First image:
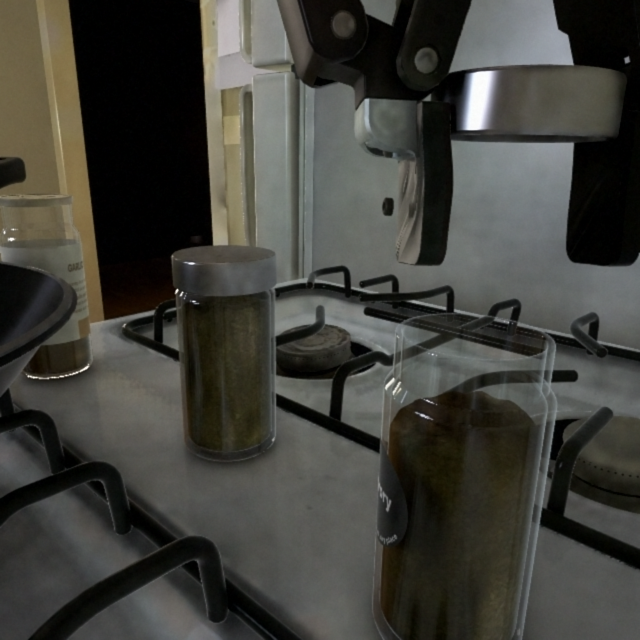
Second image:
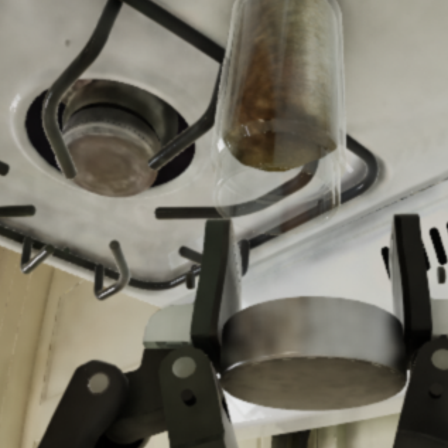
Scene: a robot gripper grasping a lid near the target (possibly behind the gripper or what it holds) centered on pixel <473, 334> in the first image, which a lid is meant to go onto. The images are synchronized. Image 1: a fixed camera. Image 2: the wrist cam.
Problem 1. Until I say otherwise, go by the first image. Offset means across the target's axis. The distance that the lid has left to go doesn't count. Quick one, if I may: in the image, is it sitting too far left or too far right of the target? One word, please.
right

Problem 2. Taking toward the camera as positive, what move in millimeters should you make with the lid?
16.6 mm
